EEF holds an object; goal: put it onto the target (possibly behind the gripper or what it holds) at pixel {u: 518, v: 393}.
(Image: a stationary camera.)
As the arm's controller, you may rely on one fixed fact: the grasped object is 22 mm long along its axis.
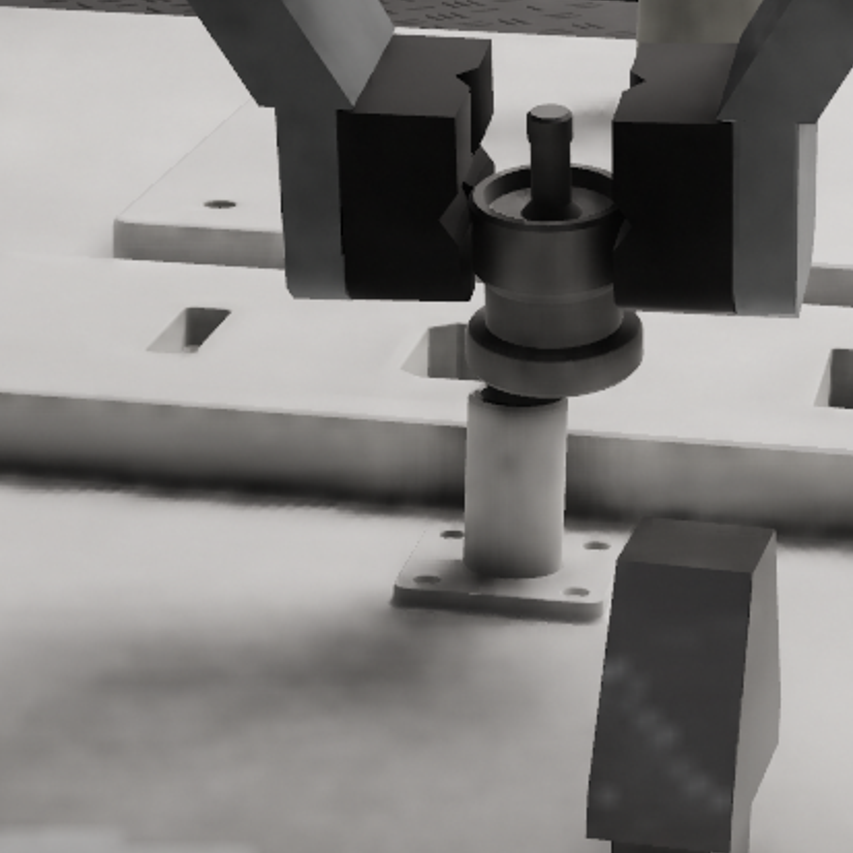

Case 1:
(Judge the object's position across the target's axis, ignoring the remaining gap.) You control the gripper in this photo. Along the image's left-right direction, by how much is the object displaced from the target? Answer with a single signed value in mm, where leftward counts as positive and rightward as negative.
-2.9 mm
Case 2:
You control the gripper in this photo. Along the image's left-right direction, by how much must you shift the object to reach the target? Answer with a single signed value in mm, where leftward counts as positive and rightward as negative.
+2.9 mm
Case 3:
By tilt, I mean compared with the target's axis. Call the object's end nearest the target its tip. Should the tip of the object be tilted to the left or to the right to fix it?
The tip should be tilted to the left.
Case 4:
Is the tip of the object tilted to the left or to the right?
The tip is tilted to the right.
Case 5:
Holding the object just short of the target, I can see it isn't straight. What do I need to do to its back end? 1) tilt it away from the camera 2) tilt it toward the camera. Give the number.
1
